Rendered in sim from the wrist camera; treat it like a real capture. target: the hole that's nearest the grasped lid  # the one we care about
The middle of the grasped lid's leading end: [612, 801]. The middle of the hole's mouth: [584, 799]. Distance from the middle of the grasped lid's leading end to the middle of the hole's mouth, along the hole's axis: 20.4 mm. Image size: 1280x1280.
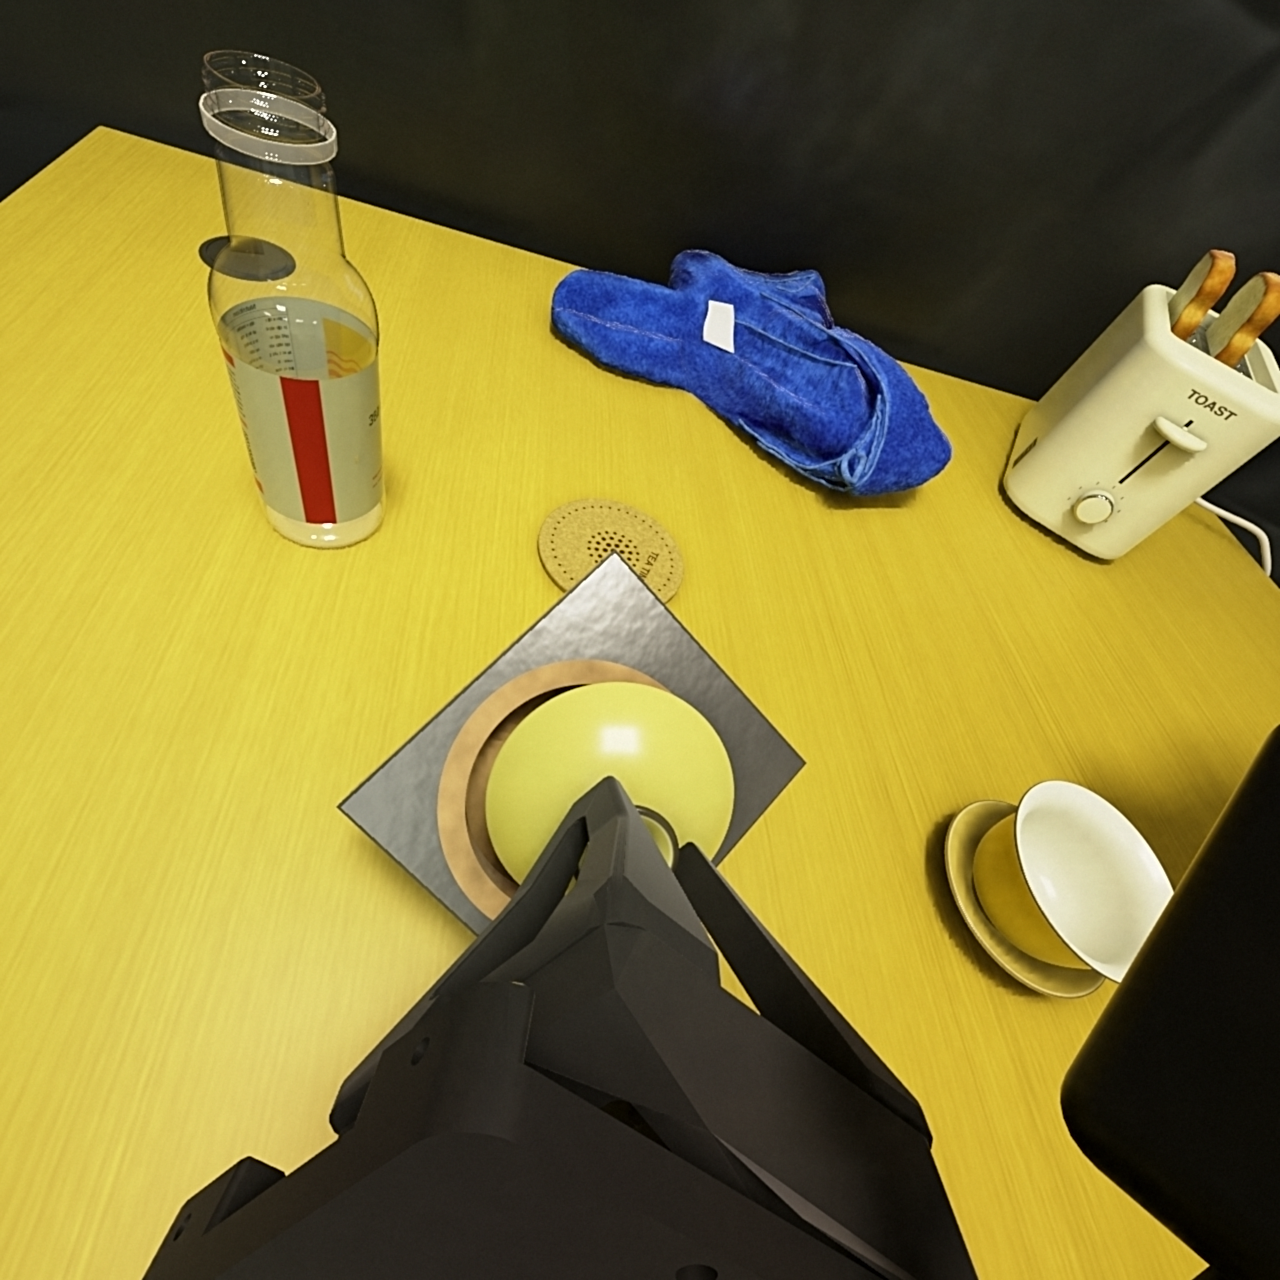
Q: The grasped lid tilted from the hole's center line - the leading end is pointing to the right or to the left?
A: Right

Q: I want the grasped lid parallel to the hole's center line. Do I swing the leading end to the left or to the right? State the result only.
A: Left

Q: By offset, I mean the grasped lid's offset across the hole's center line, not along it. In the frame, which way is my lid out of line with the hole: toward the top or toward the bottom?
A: top

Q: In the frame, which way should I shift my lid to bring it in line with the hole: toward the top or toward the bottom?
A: bottom

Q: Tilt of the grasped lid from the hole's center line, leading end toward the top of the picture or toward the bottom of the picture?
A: Up

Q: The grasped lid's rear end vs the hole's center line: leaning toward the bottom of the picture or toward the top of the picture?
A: Down

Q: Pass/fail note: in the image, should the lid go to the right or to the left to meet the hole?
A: To the left

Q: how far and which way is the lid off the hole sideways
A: 5.0 mm right

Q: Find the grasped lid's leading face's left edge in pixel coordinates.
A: [485, 801]

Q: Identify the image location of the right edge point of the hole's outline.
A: [692, 793]

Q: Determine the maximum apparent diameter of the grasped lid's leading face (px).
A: 249 px

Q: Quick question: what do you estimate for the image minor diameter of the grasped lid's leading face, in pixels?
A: 227 px

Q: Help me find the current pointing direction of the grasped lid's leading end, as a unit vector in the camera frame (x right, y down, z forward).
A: [-0.15, -0.19, 0.97]

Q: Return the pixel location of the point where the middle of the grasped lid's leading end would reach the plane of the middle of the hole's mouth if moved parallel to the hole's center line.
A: [598, 788]

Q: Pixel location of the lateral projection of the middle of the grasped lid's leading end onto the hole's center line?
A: [597, 813]
